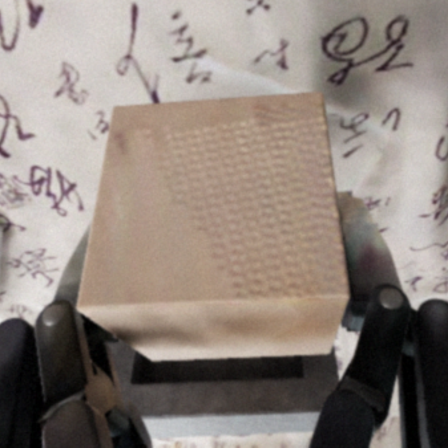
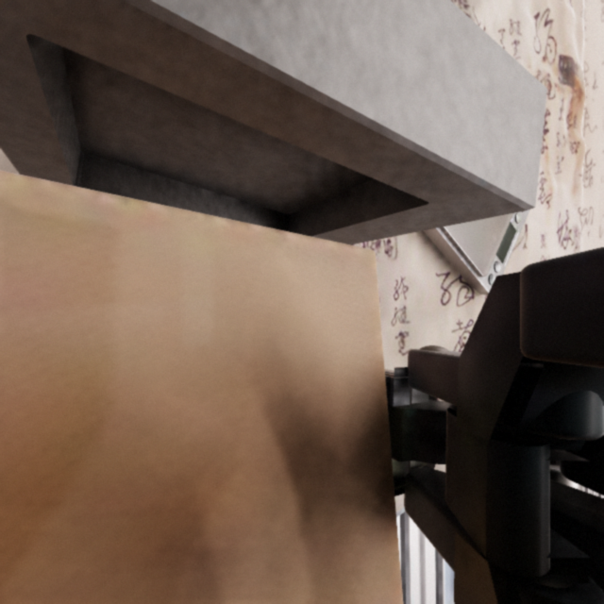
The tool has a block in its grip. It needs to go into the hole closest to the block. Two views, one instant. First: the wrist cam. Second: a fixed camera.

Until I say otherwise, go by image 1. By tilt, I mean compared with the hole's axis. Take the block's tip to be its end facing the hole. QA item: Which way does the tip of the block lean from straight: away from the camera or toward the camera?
The tip leans 12° away from the camera.

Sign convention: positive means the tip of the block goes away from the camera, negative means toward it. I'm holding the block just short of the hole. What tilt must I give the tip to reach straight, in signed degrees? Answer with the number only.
-12

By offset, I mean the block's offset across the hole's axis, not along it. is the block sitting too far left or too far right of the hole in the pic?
too far right

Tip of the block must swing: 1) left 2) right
1

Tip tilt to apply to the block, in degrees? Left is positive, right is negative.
+5°
